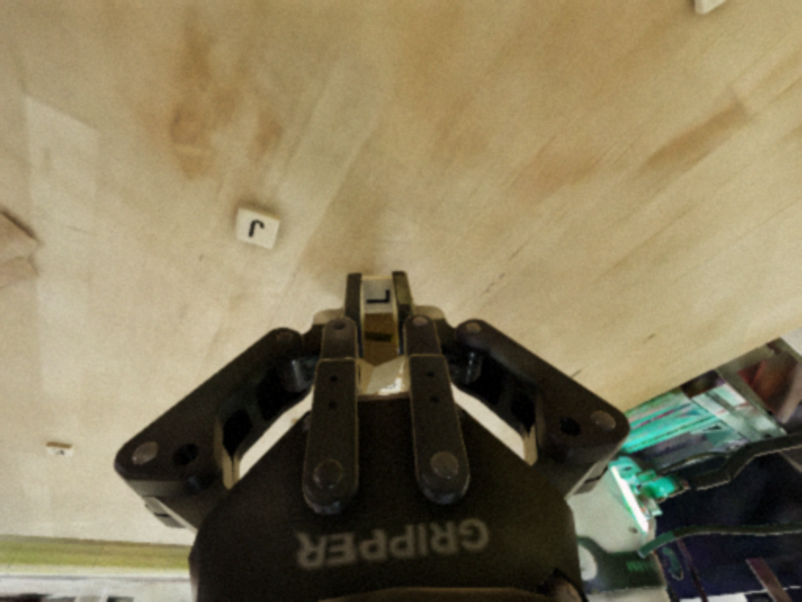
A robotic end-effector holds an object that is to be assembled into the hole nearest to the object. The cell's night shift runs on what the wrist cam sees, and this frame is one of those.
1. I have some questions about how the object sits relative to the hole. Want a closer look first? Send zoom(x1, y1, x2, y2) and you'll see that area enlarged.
zoom(310, 210, 470, 370)
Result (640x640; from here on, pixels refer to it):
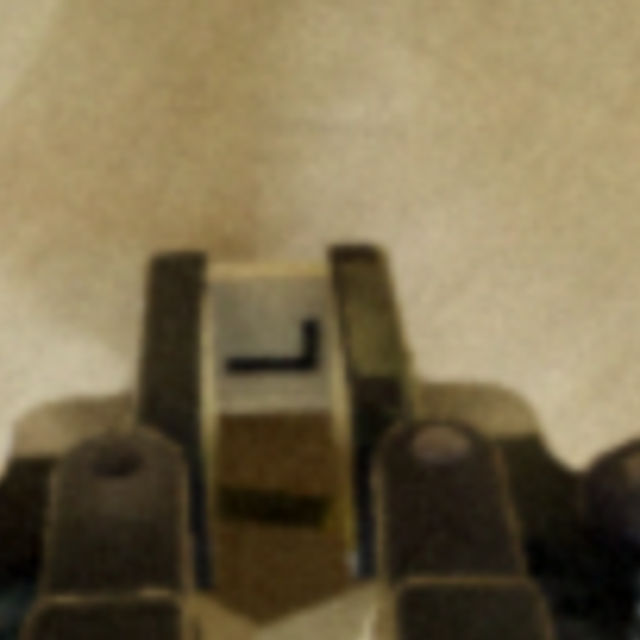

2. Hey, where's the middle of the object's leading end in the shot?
(276, 405)

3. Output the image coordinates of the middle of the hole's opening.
(257, 506)

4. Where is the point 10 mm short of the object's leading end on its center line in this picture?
(274, 335)

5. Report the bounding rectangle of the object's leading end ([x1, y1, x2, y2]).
[201, 394, 351, 416]

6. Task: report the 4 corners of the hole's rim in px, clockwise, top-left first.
(180, 480), (332, 498), (334, 532), (178, 514)

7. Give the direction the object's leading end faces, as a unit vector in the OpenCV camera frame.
[0.00, 0.87, 0.49]

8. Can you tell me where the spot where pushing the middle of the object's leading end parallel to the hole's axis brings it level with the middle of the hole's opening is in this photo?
(256, 472)

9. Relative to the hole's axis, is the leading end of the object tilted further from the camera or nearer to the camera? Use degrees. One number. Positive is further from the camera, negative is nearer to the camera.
-12

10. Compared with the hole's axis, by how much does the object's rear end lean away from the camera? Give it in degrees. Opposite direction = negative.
12

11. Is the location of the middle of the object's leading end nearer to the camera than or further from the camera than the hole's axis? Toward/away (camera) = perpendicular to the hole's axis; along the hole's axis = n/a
further

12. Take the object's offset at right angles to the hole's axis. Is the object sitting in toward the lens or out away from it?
out

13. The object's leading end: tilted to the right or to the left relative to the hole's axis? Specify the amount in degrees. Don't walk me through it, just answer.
right, 16 degrees
